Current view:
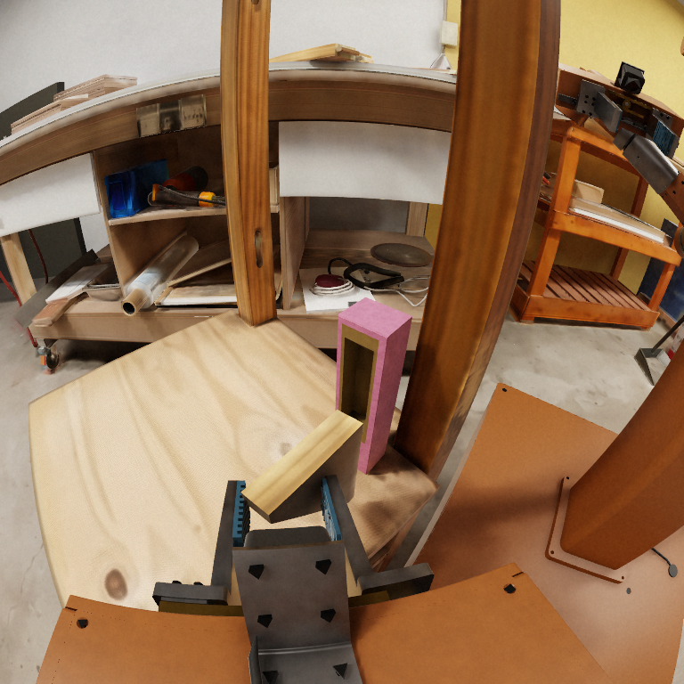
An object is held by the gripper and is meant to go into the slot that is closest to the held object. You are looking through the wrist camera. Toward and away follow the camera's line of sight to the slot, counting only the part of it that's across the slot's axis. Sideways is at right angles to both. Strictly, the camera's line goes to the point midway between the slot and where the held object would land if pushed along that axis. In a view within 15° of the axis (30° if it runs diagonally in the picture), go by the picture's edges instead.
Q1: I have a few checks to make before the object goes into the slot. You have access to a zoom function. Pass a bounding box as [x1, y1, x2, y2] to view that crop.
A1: [200, 250, 520, 570]
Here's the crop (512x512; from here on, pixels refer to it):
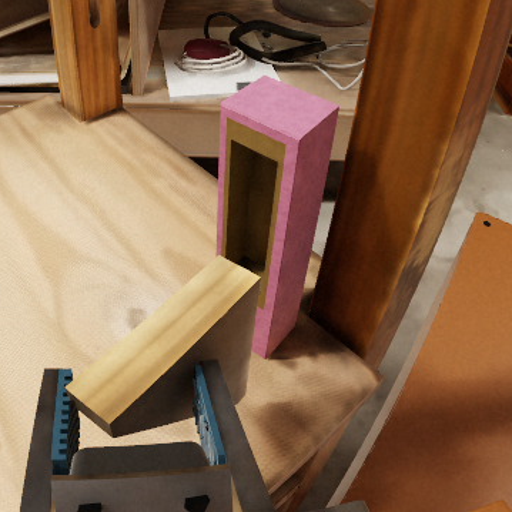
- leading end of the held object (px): (233, 333)
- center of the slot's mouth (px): (247, 226)
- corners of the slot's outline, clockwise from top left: (231, 139), (278, 162), (261, 296), (224, 273)
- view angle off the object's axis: 58°
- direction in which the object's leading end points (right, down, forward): [0.59, -0.40, 0.70]
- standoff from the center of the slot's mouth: 38.3 mm
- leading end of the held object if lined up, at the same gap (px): (190, 277)
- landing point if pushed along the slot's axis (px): (286, 278)
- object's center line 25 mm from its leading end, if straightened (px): (193, 374)
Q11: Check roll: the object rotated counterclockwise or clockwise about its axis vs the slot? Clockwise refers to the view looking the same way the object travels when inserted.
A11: counterclockwise
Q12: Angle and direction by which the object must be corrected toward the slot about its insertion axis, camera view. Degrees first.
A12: 2° clockwise
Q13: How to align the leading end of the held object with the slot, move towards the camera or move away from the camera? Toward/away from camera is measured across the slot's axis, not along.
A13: towards
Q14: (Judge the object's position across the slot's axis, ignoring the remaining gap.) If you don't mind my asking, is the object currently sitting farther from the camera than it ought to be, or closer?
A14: farther
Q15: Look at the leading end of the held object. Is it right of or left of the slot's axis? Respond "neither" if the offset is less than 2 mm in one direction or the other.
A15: right
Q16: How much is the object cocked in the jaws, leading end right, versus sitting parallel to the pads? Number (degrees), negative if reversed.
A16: 46
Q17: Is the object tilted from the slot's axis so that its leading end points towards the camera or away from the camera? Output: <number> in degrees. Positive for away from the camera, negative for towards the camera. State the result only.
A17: 4
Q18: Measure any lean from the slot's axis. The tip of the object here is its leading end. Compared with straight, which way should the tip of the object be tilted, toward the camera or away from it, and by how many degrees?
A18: Toward the camera, 4°
